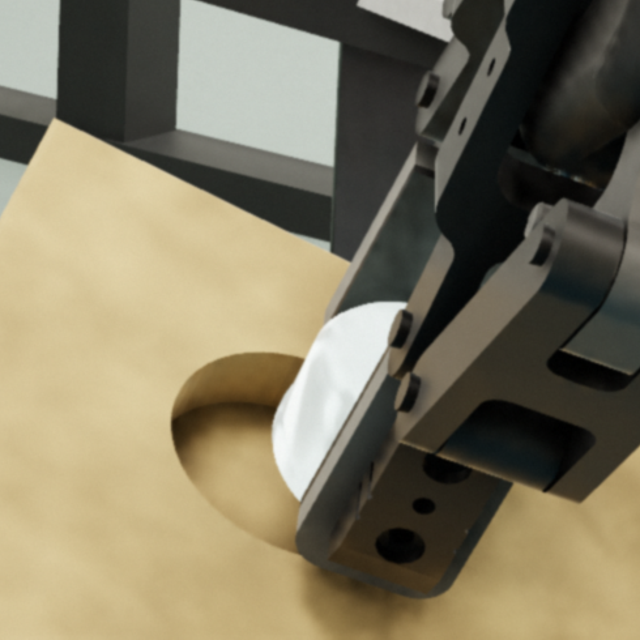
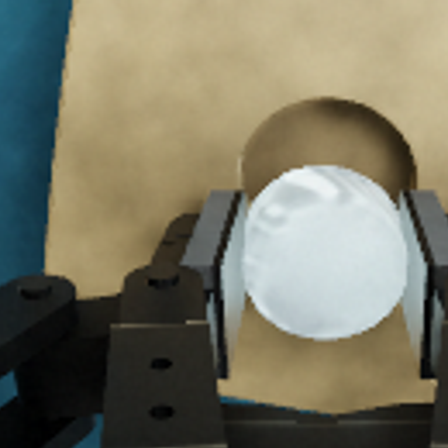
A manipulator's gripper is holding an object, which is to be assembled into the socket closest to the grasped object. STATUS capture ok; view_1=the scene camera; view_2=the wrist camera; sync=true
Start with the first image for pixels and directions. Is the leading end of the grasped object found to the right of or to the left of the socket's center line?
Right
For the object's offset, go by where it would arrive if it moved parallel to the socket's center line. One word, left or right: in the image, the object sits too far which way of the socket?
right
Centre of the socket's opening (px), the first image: [301, 454]
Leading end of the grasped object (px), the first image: [381, 466]
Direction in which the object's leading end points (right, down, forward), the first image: [-0.38, 0.68, 0.63]
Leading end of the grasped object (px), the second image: [323, 237]
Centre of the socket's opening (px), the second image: [327, 185]
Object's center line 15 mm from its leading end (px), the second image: [323, 269]
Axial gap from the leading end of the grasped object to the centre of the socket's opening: 3.2 mm
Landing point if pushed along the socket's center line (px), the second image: [323, 231]
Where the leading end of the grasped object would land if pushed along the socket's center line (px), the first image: [372, 482]
